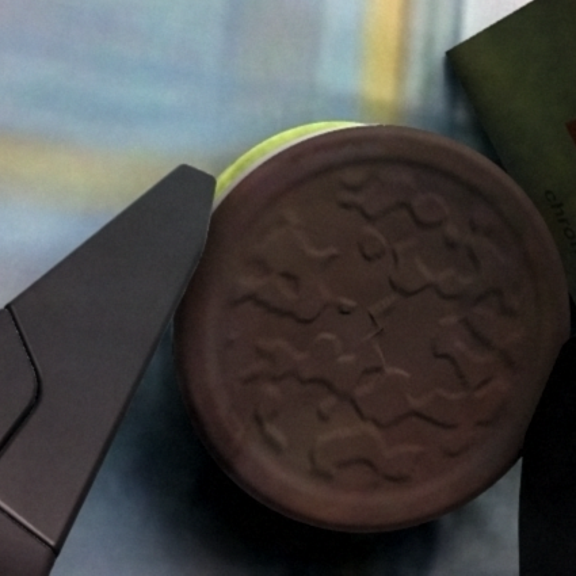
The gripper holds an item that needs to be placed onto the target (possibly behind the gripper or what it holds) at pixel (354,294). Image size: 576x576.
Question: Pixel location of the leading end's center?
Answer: (367, 318)

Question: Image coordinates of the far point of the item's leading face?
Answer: (549, 310)

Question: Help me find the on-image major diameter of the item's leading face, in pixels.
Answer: 391 px

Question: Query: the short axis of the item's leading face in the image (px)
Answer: 371 px

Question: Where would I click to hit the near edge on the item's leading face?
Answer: (170, 327)

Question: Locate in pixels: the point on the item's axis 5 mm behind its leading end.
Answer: (377, 328)

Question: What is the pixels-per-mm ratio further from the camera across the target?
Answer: 7.3

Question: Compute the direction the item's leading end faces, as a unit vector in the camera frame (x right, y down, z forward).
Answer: [-0.19, -0.03, 0.98]

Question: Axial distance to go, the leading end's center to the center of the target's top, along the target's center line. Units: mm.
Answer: 10.7 mm

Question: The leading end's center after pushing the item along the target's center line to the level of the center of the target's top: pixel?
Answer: (334, 320)

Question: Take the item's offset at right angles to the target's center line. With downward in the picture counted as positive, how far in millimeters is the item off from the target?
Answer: +3.0 mm

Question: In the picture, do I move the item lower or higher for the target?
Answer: Move it higher in the picture.

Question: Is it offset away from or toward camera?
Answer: Toward

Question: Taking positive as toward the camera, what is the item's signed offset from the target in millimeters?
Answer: +3.1 mm

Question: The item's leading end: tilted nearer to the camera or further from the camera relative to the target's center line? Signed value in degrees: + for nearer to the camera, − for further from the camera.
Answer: -10

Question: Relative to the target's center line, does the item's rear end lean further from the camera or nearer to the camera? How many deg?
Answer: Nearer, 10°

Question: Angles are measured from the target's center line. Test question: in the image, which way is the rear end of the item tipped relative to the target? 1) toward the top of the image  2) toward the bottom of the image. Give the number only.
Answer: 2

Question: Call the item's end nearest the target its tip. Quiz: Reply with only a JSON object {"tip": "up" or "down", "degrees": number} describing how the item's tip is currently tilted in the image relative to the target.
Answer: {"tip": "up", "degrees": 12}

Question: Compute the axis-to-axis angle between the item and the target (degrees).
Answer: 16°
